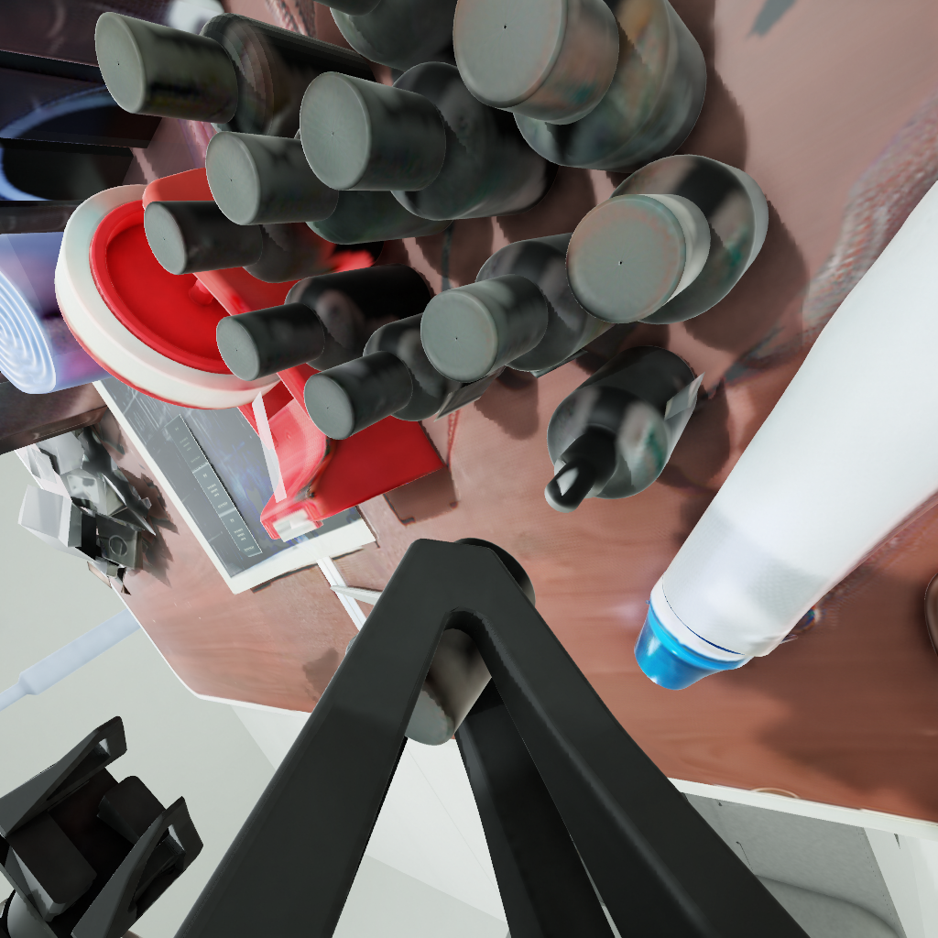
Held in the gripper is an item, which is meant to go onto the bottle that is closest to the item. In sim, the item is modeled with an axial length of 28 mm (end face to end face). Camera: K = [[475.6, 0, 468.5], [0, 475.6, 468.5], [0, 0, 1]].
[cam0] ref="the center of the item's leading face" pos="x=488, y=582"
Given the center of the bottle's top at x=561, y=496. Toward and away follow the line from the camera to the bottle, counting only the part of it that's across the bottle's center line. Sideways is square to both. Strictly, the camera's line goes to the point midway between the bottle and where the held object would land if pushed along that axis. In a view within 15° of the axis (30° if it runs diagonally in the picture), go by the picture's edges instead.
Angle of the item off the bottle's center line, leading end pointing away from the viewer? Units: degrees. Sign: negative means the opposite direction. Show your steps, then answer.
Leading end at x=488, y=582
10 mm back along its center line: x=460, y=615
If it were straight, that would be at x=460, y=615
The difference has a component of 0.1 px toward the viewer
At about 3.29 px/mm, that's 0.1 / 3.29 = 0.0 mm
Its back end leans asin(0.0 / 10) = 0° that way
Answer: 0

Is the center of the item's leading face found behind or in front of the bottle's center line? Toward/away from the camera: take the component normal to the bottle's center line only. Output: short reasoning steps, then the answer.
Leading end at x=488, y=582, bottle at x=561, y=496
Gap along the axis ≈ 33.3 mm
Pushed straight on, it lands at x=554, y=500
Its miss has a component of 7.4 px away from the viewer
Scale that way ≈ 3.26 px/mm
Offset = 7.4 / 3.26 = 2.3 mm
Answer: Behind

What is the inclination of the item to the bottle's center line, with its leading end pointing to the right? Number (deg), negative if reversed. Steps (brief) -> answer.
Leading end at x=488, y=582
10 mm back along its center line: x=460, y=615
If it were straight, that would be at x=460, y=615
The difference has a component of 0.5 px to the left
At about 5.69 px/mm, that's 0.5 / 5.69 = 0.1 mm
Its back end leans asin(0.1 / 10) = 1° that way, so its leading end points to the right
Answer: 1

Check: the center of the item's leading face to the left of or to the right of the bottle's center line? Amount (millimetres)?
Left, 0.7 mm
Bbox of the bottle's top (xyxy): [544, 480, 579, 512]
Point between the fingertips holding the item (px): x=443, y=584
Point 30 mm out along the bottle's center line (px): x=503, y=568
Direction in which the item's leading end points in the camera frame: [0.53, -0.42, 0.74]
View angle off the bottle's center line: 37 deg
